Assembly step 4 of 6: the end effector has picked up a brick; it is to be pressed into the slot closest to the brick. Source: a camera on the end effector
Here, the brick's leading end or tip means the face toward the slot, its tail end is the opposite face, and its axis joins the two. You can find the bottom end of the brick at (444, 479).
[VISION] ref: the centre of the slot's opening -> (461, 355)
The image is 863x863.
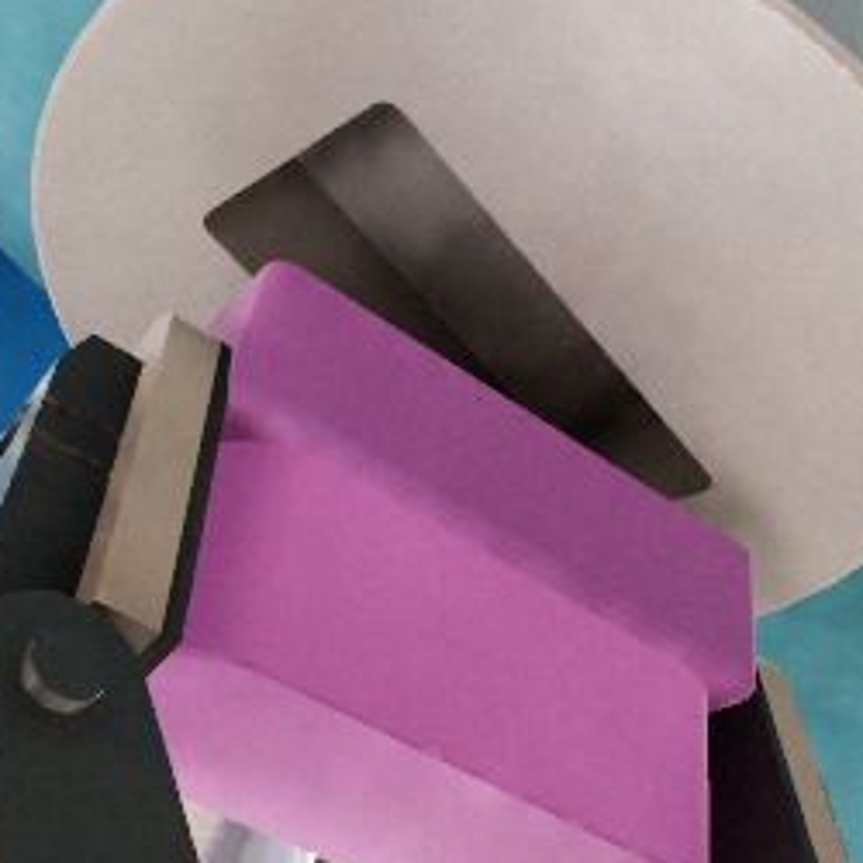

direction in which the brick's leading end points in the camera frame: [0.16, -0.73, 0.66]
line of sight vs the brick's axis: 54°
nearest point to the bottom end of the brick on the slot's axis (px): (417, 476)
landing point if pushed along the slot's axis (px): (487, 356)
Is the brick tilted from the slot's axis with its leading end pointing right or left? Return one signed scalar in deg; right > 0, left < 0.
-8
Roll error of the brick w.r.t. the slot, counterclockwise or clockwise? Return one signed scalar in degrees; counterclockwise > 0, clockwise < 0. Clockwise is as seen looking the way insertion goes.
11
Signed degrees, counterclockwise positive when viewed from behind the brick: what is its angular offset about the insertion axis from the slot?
+11
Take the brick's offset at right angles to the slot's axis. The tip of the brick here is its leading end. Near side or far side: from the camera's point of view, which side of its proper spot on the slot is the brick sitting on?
Near side
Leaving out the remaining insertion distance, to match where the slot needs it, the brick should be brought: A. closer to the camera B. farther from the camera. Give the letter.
B
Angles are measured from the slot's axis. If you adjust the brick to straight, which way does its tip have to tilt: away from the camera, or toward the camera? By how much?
Away from the camera, 3 degrees
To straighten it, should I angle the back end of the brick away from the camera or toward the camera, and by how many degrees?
Toward the camera, 3 degrees
